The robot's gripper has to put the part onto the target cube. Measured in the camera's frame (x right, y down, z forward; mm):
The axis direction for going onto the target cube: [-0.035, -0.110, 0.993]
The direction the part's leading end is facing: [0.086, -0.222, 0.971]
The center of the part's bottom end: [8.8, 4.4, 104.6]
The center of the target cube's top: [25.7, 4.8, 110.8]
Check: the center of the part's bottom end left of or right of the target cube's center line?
left

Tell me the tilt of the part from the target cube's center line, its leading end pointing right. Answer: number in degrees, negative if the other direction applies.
+7

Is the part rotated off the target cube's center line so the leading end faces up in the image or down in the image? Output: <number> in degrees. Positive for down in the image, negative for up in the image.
-7

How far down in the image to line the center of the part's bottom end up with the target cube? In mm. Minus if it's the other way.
+1.1
